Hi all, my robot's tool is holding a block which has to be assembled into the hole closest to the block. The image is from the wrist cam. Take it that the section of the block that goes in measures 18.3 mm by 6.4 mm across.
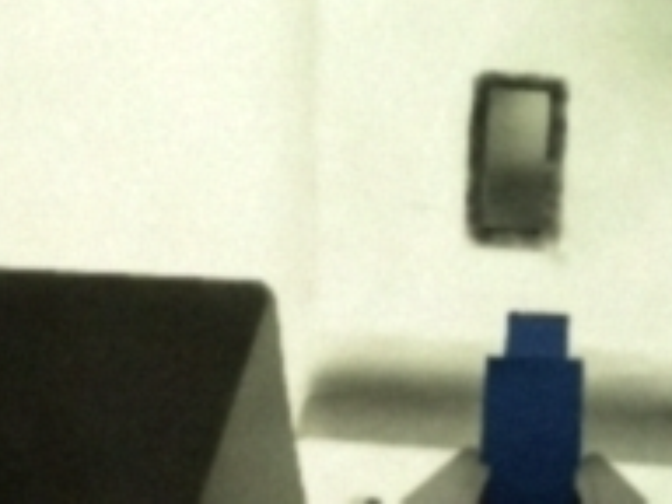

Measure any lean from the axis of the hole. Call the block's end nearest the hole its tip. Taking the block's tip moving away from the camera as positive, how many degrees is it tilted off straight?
7°

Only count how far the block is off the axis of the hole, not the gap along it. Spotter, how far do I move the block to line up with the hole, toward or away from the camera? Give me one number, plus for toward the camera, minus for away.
+9.4 mm

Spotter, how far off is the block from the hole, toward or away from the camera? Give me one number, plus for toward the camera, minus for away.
-9.4 mm

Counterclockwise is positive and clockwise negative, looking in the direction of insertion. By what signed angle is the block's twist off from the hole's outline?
+3°

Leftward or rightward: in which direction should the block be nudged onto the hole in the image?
Leftward

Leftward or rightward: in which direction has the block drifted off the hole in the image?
Rightward

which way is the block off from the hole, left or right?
right
